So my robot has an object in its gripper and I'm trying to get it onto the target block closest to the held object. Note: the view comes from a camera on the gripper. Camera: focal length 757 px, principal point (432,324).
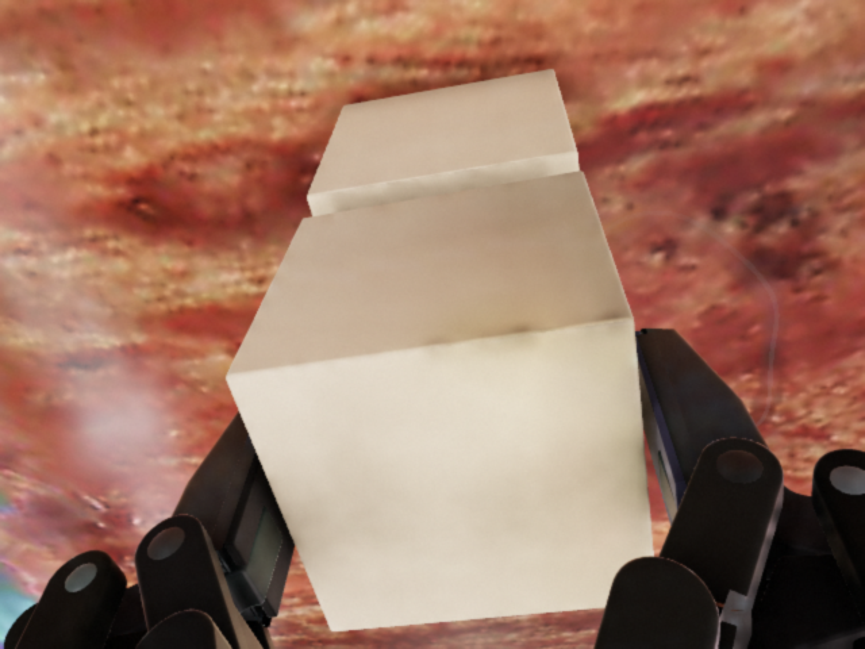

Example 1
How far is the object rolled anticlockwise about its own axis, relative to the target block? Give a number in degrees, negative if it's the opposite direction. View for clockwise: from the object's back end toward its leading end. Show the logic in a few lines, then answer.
Across its leading end, its midline runs from (338,333) to (597,295)
Matched to the target block, that would run from (337,331) to (597,297)
So it's rolled about 1° anticlockwise
Answer: 1
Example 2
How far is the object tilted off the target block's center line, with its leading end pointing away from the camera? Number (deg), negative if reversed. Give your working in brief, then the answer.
If it were straight, the object would be seen about 34° from end-on
It's seen about 31° from end-on
Its back end leans 34 - 31 = 3° nearer to the camera, so its leading end points further from the camera
Answer: 3
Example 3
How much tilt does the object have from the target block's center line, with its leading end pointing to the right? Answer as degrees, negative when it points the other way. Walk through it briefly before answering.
Leading end at (464,314)
50 mm back along its center line: (458,461)
If it were straight, that would be at (463,475)
The difference has a component of 5.3 px to the left
At about 5.75 px/mm, that's 5.3 / 5.75 = 0.9 mm
Its back end leans asin(0.9 / 50) = 1° that way, so its leading end points to the right
Answer: 1
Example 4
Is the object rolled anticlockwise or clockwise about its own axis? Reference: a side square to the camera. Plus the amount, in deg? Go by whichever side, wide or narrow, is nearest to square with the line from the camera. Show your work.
Across its leading end, its midline runs from (338,333) to (597,295)
Square to the camera, that would run from (333,309) to (596,320)
So it's rolled about 13° anticlockwise
Answer: Anticlockwise, 13 degrees
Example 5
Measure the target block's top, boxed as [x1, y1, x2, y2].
[303, 150, 598, 402]
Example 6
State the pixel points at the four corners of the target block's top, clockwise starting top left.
(303,194), (579,150), (598,375), (368,402)
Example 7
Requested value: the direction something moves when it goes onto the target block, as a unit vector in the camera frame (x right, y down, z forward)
[0.04, -0.58, 0.82]
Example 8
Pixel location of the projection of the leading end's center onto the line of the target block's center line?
(461,310)
